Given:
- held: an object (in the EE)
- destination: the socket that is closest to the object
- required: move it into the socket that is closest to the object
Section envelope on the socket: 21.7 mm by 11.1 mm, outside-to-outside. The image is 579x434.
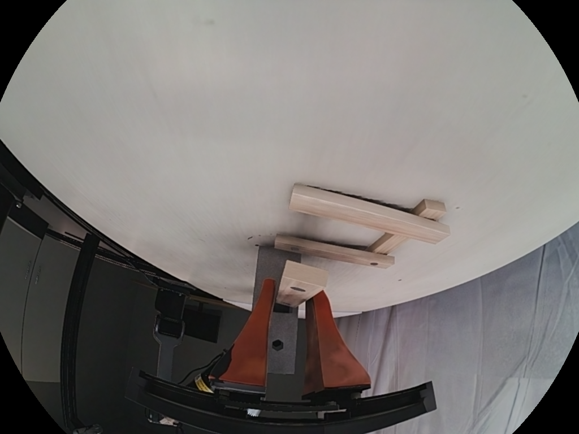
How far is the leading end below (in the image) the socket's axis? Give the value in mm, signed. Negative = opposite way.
-5

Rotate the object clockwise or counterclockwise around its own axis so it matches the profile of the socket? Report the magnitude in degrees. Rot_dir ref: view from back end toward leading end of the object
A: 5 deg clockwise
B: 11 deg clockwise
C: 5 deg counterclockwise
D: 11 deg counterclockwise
D

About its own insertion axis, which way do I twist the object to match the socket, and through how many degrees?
Counterclockwise, through 11 degrees.

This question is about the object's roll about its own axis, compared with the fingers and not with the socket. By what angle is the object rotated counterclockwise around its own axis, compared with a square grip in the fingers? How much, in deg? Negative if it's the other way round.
-11

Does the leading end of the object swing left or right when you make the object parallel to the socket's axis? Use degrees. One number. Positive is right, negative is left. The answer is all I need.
-1

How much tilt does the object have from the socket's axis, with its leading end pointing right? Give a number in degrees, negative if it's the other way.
1

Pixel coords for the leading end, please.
[286, 301]

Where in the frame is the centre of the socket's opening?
[280, 306]

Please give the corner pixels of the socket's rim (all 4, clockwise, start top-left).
[269, 299], [293, 301], [292, 313], [268, 311]

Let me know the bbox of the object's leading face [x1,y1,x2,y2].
[275, 294, 297, 307]

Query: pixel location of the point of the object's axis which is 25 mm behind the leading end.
[288, 298]

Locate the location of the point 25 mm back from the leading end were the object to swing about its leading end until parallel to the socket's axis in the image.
[289, 298]

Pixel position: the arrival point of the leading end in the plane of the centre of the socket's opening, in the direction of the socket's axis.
[286, 301]
